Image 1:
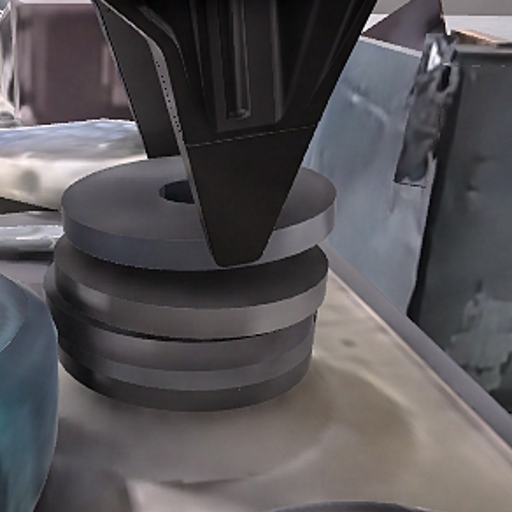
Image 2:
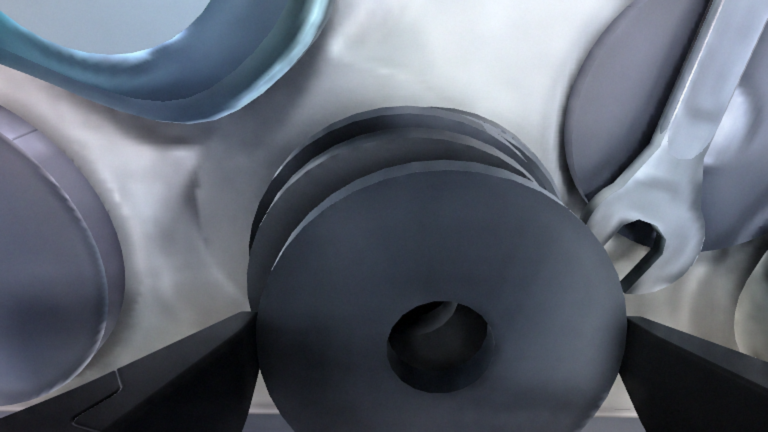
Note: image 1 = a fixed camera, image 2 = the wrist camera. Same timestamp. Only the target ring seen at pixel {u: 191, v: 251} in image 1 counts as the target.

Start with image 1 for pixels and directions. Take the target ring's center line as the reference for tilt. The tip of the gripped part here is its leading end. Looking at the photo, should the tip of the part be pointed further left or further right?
It should be pointed further left.
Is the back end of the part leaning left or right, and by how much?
Left, 4.6°
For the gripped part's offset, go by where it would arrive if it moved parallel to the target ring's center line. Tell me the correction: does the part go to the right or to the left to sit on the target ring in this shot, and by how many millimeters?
To the left, 1.5 millimeters
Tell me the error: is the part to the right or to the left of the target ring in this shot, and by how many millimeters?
To the right, 1.5 millimeters
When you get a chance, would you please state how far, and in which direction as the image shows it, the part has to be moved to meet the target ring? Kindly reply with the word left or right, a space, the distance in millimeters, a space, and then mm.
left 1.5 mm
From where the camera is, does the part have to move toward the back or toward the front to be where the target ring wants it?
front
